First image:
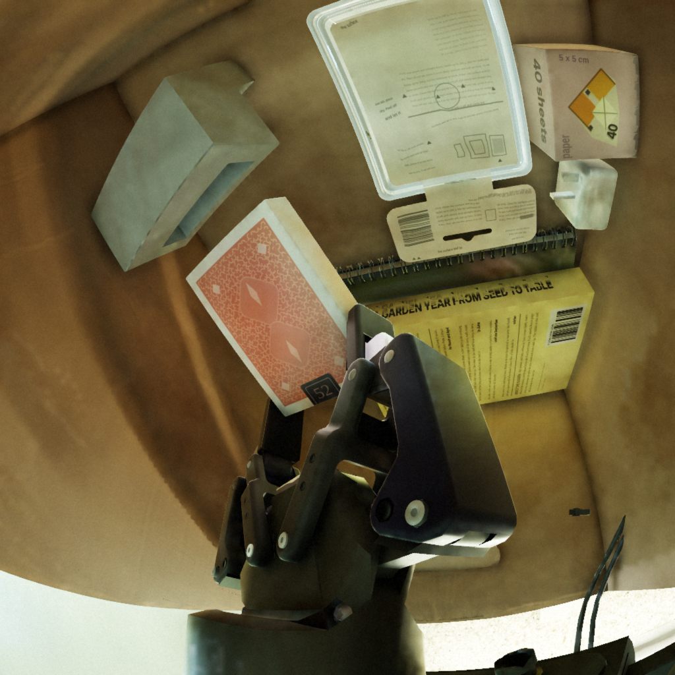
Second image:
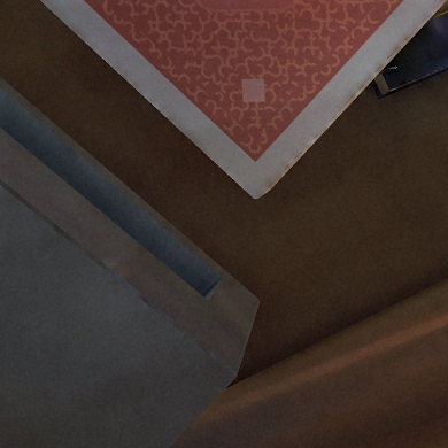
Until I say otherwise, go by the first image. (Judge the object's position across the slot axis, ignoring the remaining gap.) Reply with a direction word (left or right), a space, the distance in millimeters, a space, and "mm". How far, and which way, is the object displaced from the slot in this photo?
right 2 mm

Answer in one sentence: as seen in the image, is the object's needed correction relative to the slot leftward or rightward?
Its needed correction is leftward.

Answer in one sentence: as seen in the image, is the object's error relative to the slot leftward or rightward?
Its error is rightward.

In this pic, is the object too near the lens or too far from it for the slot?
Too near

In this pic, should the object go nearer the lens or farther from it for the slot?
Farther
